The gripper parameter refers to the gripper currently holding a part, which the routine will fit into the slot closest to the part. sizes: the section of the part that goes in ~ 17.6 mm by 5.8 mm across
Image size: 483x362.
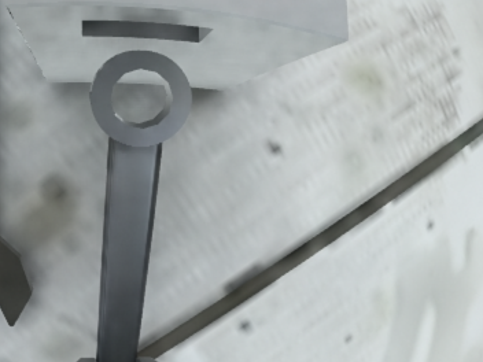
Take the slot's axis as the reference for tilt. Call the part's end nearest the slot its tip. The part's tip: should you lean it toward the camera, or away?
away
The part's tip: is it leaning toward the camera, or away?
toward
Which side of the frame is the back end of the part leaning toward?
Left
